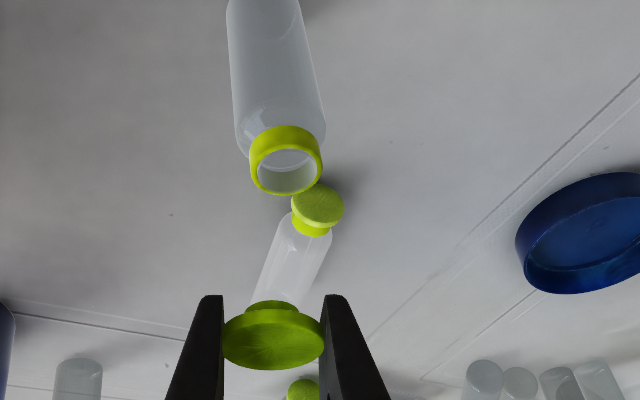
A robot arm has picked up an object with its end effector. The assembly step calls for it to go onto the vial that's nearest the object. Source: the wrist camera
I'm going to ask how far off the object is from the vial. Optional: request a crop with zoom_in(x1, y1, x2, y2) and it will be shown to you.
zoom_in(60, 40, 380, 360)
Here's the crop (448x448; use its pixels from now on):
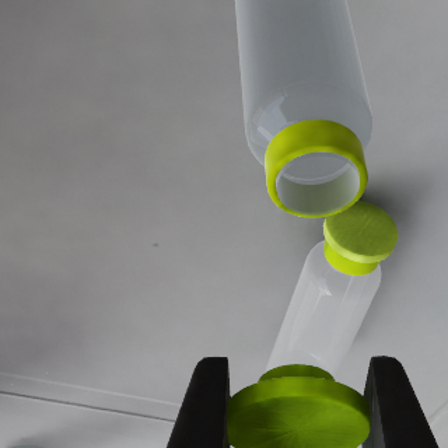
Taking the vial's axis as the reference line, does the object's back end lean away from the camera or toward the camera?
away
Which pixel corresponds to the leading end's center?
(296, 382)
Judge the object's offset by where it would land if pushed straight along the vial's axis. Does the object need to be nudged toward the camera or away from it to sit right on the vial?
Toward it
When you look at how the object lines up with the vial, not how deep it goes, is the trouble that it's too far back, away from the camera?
Yes
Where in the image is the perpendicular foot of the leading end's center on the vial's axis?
(345, 353)
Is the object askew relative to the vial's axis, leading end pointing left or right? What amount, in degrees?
right, 6 degrees
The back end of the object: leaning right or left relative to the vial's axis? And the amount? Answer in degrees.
left, 6 degrees
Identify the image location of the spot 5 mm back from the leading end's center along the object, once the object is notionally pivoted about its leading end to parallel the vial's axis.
(300, 418)
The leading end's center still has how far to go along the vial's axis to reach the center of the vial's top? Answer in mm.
28.5 mm
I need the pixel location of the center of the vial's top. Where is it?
(318, 184)
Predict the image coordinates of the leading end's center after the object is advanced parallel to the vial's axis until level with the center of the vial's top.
(277, 213)
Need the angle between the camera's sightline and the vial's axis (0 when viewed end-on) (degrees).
45 degrees
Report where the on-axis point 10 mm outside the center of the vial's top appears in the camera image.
(326, 237)
